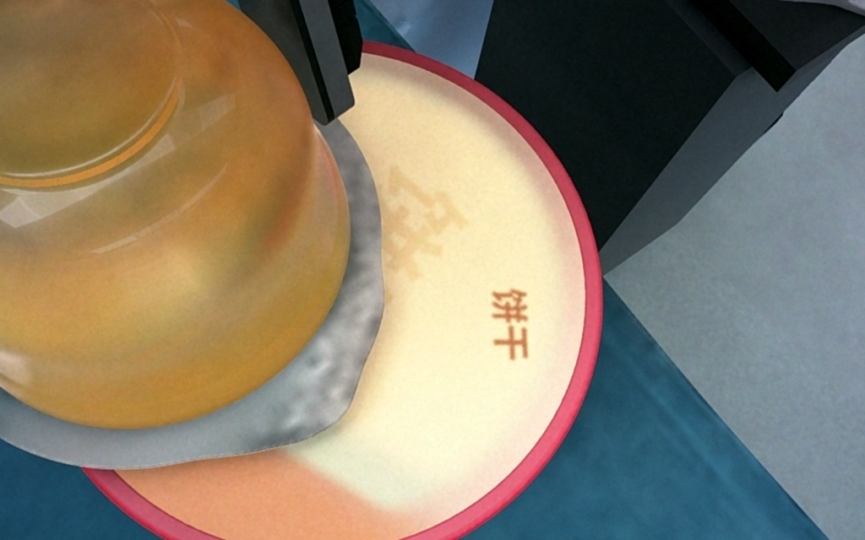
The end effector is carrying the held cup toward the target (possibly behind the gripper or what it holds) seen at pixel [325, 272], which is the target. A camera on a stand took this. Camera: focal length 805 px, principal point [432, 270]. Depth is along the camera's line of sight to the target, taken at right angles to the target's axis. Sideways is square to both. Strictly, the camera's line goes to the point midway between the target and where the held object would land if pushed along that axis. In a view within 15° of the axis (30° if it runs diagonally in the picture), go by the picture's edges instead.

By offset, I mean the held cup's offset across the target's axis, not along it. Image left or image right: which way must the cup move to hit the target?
Image right

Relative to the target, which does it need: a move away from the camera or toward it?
toward

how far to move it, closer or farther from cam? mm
closer, 12.3 mm

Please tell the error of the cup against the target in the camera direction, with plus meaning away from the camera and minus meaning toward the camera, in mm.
+12.3 mm

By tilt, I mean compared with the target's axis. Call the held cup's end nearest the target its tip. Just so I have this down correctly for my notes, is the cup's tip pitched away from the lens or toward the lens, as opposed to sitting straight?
Toward

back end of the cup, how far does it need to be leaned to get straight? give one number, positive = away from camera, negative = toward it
-4°
